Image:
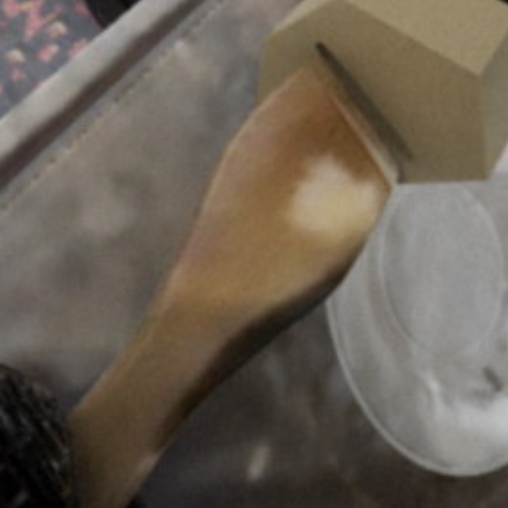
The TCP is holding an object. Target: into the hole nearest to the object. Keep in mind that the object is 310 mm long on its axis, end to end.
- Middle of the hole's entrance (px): (366, 104)
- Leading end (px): (358, 113)
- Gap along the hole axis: 6.9 mm
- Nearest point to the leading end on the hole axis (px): (357, 115)
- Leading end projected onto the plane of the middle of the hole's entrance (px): (367, 101)

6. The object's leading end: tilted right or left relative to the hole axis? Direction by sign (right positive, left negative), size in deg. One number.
-1

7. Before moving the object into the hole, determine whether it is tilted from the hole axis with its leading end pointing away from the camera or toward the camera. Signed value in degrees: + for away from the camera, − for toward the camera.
16
